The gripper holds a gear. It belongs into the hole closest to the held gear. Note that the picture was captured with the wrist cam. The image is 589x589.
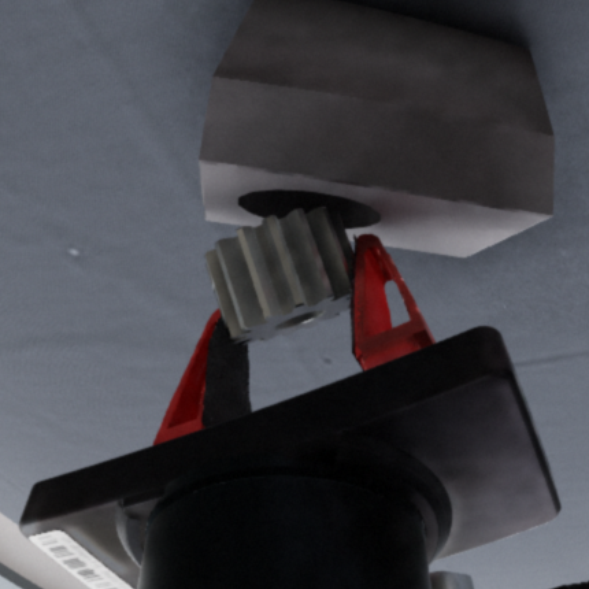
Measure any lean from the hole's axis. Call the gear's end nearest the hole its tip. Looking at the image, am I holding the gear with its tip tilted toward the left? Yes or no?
Yes
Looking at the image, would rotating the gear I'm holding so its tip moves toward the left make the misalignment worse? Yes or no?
Yes
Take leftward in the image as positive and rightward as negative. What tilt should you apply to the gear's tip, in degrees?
-25.5°
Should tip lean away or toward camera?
toward
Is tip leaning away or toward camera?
away
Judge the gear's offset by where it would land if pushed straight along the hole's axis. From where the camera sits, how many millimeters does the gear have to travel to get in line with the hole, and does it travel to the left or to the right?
10.0 mm, to the right
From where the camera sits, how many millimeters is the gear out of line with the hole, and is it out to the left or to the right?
10.0 mm, to the left
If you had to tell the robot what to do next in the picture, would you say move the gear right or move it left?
I'd say move it right.
